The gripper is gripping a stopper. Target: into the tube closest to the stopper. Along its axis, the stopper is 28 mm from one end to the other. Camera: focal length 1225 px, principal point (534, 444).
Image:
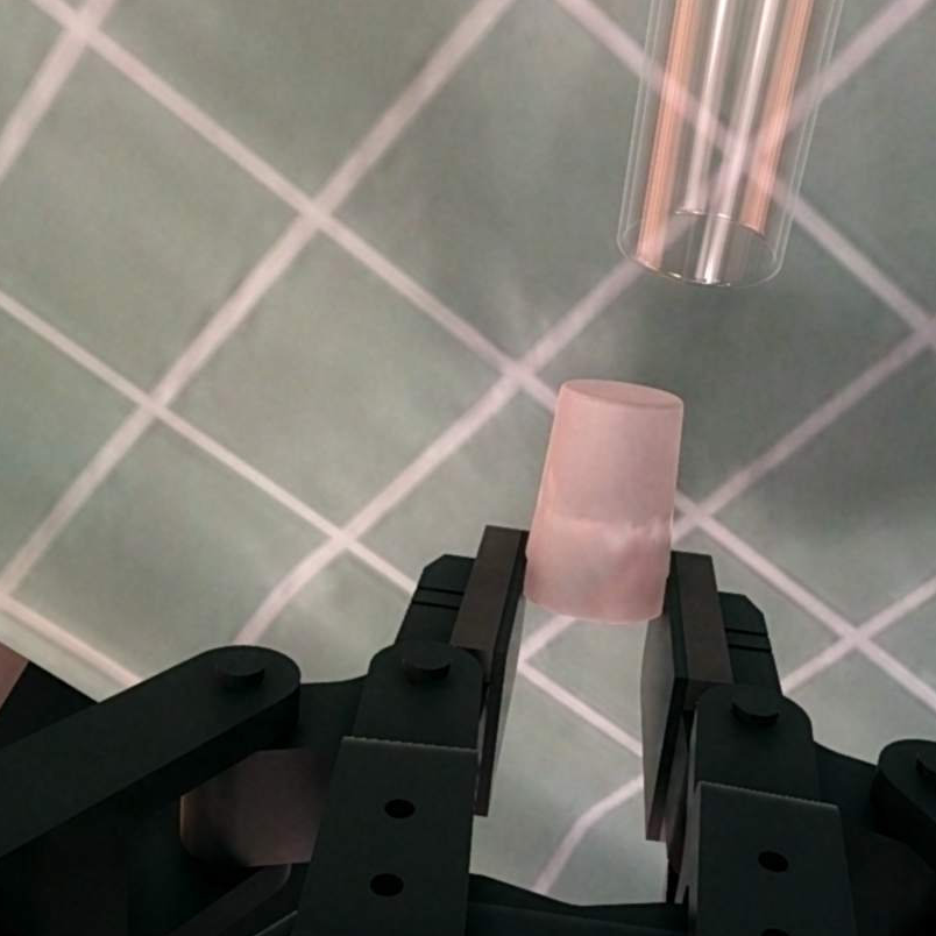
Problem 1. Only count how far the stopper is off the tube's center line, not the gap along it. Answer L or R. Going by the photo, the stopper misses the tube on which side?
L
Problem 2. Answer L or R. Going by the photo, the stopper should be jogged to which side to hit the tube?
R
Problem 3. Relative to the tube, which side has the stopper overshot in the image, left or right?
Left
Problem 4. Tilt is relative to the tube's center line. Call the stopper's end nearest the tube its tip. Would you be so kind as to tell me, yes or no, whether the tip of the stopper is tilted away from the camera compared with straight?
Yes
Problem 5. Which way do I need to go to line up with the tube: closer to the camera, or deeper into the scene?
Deeper into the scene.
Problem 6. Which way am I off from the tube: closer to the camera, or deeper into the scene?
Closer to the camera.
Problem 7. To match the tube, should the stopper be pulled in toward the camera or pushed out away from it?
Pushed out
